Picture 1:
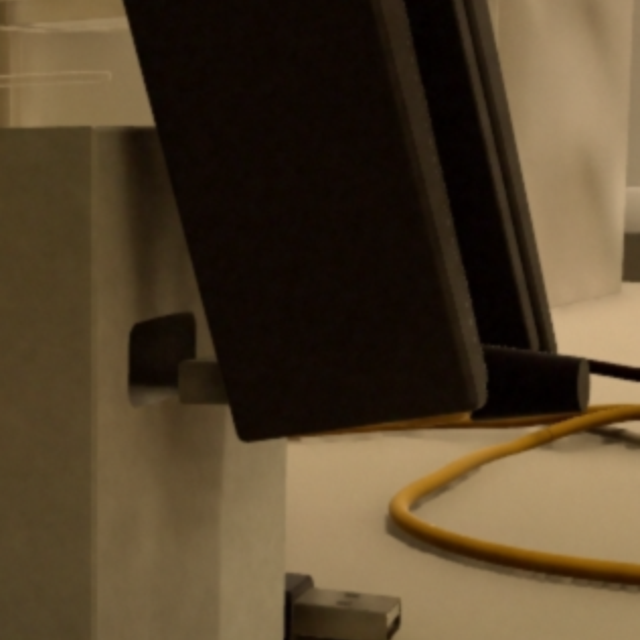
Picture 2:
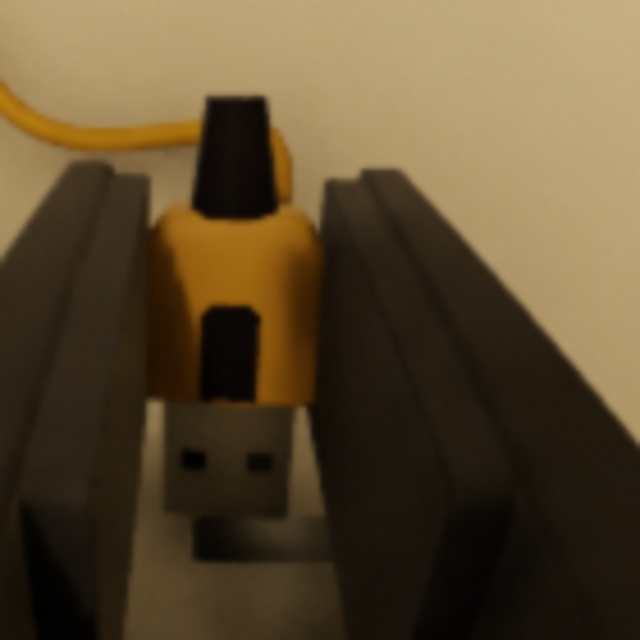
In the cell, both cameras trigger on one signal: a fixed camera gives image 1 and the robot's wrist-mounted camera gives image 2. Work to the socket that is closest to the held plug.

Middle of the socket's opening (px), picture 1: (163, 358)
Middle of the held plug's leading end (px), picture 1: (201, 378)
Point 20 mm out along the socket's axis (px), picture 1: (349, 369)
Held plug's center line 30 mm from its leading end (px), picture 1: (485, 383)
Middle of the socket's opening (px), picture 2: (280, 538)
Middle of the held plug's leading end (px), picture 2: (226, 505)
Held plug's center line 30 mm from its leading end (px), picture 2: (234, 201)
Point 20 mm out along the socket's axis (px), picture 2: (285, 340)
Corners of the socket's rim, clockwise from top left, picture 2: (191, 515), (366, 514), (378, 561), (183, 561)
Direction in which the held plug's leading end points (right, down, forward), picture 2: [0.00, 0.99, 0.17]
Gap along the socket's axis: 0.22 cm
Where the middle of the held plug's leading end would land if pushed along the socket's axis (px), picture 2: (226, 524)
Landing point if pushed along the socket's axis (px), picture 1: (182, 376)
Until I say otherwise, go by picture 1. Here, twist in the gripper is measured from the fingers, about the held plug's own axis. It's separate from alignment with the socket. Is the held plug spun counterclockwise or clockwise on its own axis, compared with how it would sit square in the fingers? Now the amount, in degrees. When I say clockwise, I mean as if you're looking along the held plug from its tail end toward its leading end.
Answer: Clockwise, 6°
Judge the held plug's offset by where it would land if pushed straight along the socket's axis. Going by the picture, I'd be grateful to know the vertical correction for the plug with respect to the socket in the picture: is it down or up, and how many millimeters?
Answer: Up, 1.9 mm
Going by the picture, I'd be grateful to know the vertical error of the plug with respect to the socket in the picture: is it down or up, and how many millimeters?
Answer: Down, 1.9 mm
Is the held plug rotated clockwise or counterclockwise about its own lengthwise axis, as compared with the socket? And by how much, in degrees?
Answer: Clockwise, 2°
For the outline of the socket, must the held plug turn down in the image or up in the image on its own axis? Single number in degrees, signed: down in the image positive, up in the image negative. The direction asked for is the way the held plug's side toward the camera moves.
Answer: 2
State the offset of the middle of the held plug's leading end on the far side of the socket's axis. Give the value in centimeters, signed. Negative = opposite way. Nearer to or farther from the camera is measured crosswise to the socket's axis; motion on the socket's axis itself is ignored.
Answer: 0.56
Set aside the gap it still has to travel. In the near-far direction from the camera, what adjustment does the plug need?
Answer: Move it nearer the camera.
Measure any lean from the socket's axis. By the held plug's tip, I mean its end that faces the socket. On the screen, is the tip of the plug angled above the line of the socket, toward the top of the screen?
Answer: No
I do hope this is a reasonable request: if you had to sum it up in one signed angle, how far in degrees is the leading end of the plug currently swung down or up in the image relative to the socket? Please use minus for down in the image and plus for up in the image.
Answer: -3°
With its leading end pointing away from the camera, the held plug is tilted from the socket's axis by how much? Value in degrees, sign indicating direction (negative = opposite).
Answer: 2
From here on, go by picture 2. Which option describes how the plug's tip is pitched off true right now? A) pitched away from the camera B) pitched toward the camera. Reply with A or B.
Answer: A
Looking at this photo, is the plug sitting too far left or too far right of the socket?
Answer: It's sitting too far left.
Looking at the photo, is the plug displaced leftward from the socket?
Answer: Yes
